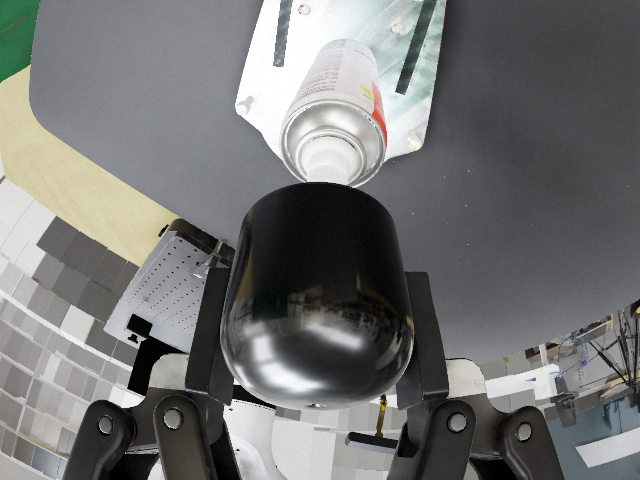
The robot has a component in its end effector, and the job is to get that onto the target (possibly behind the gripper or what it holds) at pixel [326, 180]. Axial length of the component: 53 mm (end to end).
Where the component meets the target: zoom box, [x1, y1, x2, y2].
[180, 100, 520, 440]
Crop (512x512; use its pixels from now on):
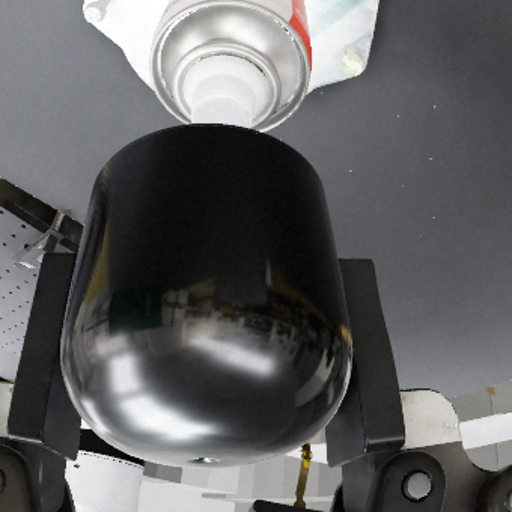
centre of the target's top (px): [220, 121]
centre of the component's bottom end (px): [208, 217]
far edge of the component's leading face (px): [198, 281]
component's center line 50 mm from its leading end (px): [205, 445]
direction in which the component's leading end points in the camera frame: [0.01, -0.74, 0.67]
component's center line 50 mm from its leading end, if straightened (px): [173, 444]
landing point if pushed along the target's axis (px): [222, 128]
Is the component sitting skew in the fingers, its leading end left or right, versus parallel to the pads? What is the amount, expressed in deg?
0°
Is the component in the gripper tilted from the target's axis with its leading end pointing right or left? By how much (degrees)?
left, 6°
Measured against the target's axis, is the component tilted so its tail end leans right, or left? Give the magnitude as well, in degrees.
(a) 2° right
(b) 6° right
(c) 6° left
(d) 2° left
b
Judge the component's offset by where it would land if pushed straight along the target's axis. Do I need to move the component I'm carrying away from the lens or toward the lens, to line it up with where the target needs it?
I need to move it toward the lens.
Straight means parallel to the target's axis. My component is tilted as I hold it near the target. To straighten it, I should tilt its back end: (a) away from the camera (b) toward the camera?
a
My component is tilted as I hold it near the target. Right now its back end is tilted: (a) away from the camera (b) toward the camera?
b
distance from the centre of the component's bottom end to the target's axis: 2.6 mm
